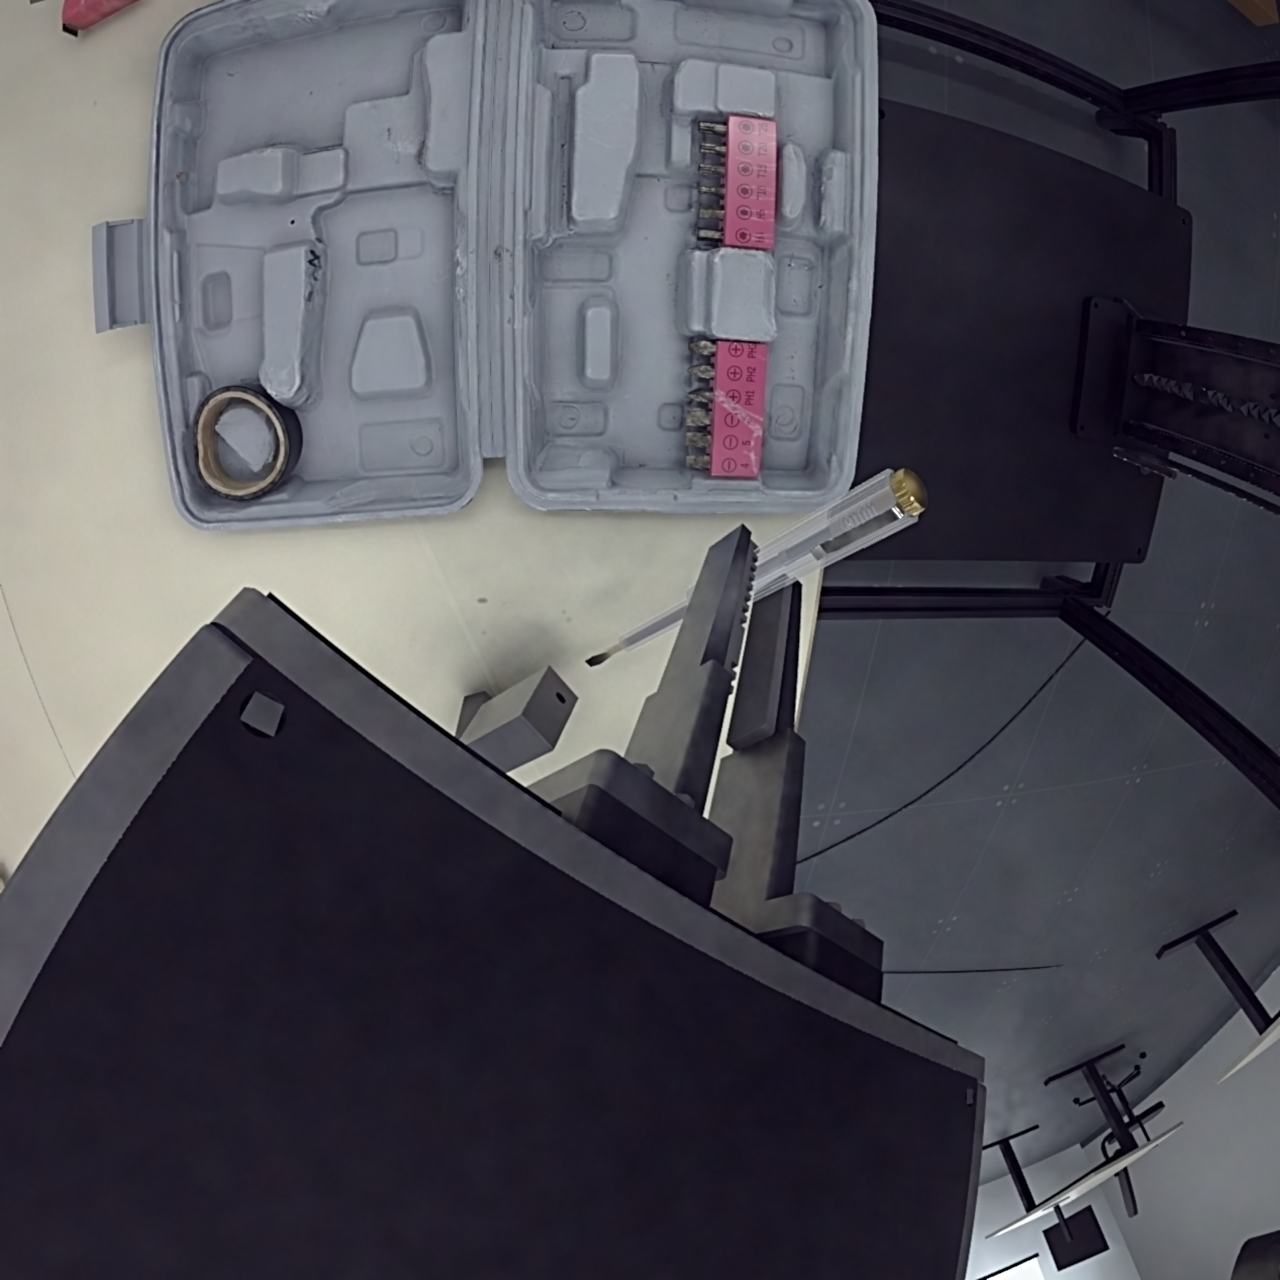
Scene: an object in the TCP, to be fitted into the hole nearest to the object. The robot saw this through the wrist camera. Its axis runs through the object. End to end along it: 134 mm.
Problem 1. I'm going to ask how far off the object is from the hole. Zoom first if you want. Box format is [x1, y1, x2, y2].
[540, 580, 710, 750]
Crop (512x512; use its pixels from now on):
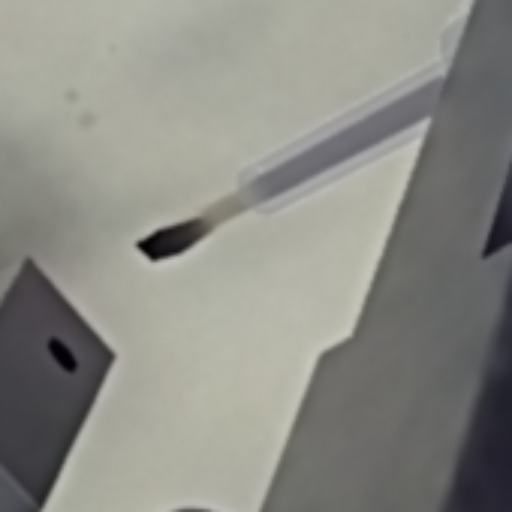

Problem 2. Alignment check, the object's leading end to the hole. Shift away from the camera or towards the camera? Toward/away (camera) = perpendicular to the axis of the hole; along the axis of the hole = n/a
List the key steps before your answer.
Leading end at (144, 252), hole at (62, 355)
Gap along the axis ≈ 15.8 mm
Pushed straight in, it lands at (50, 306)
Its miss has a component of 13.0 px away from the camera
Scale that way ≈ 4.86 px/mm
Offset = 13.0 / 4.86 = 2.7 mm
=> Towards

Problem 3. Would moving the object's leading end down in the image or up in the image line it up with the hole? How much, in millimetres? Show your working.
Leading end at (144, 252), hole at (62, 355)
Gap along the axis ≈ 15.8 mm
Pushed straight in, it lands at (50, 306)
Its miss has a component of 48.9 px up in the image
Scale that way ≈ 8.24 px/mm
Offset = 48.9 / 8.24 = 5.9 mm
=> 5.9 mm down

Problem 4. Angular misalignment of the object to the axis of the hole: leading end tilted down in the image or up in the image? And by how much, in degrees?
1° up

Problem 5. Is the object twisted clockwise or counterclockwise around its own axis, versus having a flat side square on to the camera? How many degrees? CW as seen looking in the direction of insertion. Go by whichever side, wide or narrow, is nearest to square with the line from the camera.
Can't tell exactly from this view: somewhere between 13° counterclockwise and 47° counterclockwise. I'd look again from closer, or from another side.

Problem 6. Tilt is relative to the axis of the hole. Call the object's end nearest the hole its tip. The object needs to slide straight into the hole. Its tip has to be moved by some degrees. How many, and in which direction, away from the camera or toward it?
19 degrees, toward the camera.

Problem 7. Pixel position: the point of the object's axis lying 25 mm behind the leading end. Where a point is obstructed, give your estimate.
(268, 185)
